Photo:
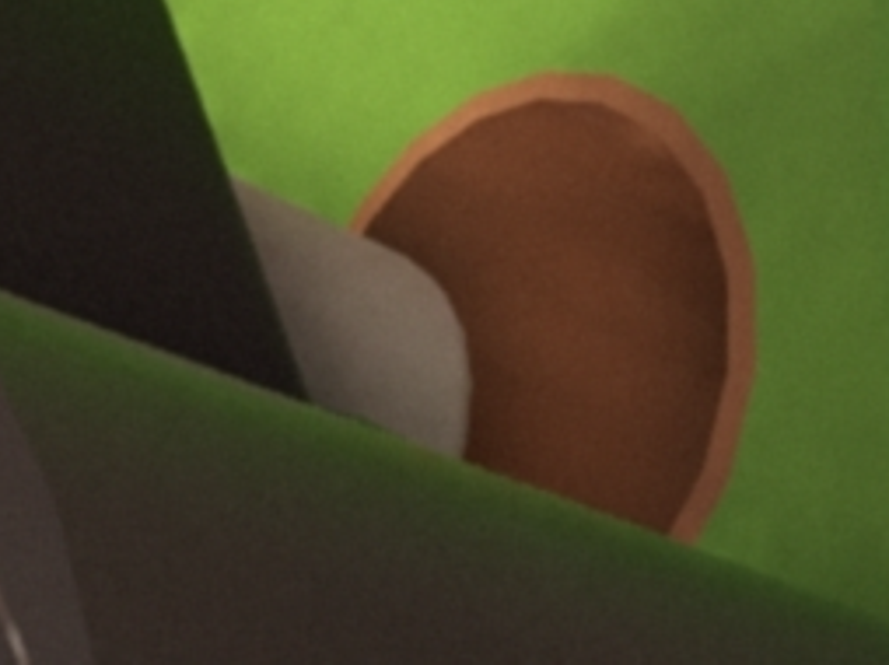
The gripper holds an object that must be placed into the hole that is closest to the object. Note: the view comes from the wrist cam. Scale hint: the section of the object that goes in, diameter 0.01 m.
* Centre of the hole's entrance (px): (495, 370)
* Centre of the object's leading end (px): (354, 444)
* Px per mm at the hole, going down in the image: 38.0
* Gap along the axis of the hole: 2.9 mm
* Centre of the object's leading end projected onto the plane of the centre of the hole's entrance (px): (439, 481)
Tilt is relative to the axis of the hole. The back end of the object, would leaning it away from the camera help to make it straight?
No
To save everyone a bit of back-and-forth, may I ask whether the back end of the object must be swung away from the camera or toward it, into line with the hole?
Toward
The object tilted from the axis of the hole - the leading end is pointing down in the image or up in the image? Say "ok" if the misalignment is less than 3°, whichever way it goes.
ok
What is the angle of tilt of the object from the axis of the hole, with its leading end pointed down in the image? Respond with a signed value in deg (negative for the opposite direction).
1.0
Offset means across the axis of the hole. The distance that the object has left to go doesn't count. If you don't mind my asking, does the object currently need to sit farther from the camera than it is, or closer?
closer
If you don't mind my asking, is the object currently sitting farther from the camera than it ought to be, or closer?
farther
